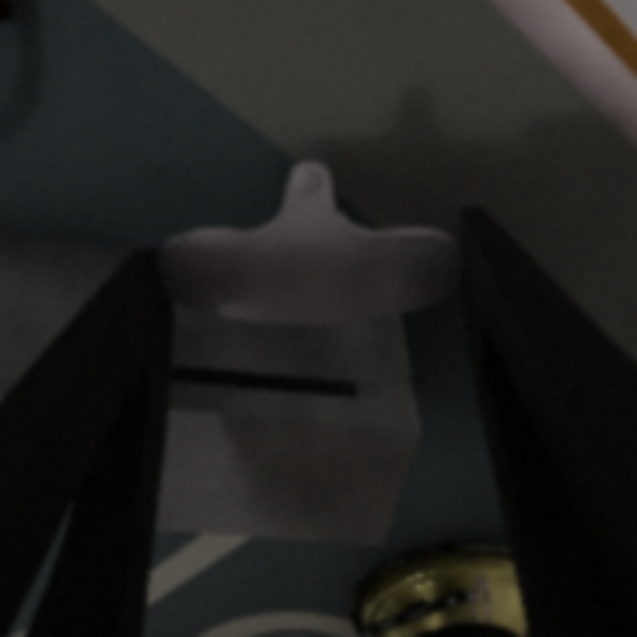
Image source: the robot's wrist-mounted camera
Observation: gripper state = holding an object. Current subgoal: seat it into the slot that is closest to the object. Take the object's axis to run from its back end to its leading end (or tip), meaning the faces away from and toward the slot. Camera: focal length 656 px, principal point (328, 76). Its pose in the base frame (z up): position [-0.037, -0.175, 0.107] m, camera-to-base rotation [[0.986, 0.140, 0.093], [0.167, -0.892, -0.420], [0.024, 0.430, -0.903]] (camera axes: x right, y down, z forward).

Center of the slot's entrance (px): (223, 378)
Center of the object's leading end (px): (308, 321)
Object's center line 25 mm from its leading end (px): (309, 179)
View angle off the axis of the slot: 40°
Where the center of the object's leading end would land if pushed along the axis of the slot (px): (289, 414)
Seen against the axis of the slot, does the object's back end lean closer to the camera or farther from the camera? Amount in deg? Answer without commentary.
0°
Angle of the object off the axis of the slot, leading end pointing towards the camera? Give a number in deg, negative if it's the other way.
0
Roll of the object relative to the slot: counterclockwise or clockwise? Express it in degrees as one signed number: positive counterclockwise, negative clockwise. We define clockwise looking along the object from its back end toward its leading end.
0
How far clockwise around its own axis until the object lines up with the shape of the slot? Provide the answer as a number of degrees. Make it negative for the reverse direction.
0
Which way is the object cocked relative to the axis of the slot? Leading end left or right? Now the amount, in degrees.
Right, 9°
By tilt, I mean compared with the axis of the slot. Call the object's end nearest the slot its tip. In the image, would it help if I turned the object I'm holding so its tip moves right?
No
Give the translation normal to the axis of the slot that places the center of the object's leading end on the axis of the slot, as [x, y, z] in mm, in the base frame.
[-11.2, 0.0, -5.7]
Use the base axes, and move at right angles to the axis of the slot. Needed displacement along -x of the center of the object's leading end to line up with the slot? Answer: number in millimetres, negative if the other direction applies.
11
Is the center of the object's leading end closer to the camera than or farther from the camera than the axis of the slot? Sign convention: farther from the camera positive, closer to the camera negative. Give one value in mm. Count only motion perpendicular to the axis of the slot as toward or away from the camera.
-5
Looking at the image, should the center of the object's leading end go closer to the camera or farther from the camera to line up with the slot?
Farther
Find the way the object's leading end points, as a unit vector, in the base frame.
[0.15, -0.99, 0.00]
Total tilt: 9°
